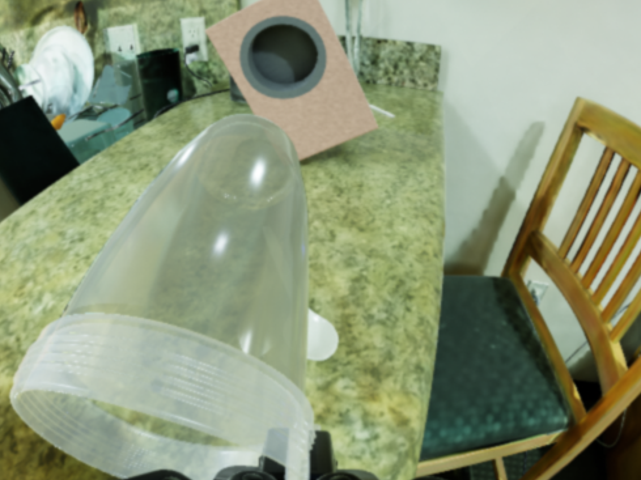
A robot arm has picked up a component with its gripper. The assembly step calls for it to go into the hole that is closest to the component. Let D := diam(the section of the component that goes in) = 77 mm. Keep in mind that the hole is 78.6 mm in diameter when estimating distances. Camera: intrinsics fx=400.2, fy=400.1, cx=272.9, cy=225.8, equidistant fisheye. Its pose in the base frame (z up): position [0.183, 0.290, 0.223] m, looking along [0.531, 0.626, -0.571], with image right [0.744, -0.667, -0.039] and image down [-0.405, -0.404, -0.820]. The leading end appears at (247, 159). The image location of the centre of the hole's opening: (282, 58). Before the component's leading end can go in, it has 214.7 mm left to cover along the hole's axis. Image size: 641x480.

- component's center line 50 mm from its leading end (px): (231, 204)
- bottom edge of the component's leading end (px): (249, 199)
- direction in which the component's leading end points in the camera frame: [0.12, -0.63, 0.77]
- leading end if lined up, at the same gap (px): (258, 124)
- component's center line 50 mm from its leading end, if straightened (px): (233, 199)
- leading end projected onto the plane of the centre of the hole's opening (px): (276, 78)
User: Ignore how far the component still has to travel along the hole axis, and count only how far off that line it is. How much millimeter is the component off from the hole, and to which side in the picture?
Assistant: 7.3 mm to the left
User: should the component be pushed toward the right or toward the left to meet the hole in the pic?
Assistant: toward the right
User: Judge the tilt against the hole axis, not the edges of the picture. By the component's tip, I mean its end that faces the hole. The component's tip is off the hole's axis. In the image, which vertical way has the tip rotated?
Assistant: Up
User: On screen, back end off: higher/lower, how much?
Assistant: Lower, 4°
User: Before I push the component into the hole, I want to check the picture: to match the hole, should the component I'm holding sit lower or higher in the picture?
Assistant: higher
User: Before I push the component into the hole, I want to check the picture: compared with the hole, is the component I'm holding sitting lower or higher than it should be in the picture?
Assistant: lower
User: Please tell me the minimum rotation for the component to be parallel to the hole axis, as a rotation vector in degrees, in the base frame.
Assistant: [-3, 3, 2]
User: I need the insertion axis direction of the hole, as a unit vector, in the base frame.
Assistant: [0.73, 0.68, 0.00]
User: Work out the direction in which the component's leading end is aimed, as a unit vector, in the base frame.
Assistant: [0.75, 0.66, 0.08]
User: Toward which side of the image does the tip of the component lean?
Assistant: Right
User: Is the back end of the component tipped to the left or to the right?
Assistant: left
